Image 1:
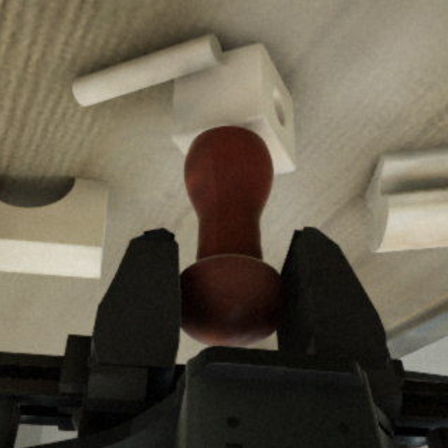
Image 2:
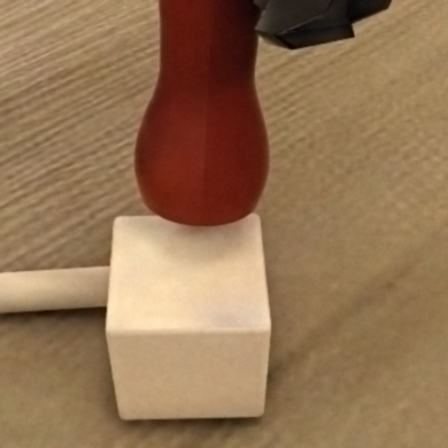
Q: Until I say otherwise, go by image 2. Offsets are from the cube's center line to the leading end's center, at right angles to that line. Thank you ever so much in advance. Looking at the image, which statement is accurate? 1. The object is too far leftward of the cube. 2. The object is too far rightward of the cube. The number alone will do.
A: 2

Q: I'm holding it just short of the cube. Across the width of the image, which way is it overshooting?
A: To the right.

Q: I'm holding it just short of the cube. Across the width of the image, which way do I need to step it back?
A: To the left.

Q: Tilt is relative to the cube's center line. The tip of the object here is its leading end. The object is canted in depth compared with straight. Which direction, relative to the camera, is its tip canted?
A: Toward the camera

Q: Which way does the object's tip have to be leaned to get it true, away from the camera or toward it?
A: Away

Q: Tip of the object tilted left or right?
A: Left

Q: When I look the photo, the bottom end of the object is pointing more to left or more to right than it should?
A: left

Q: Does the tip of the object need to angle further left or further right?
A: Further right

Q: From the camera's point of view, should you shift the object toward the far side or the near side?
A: The near side

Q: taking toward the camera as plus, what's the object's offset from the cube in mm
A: -11.8 mm

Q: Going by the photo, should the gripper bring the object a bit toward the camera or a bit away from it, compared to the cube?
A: A bit toward the camera, 11.8 mm.
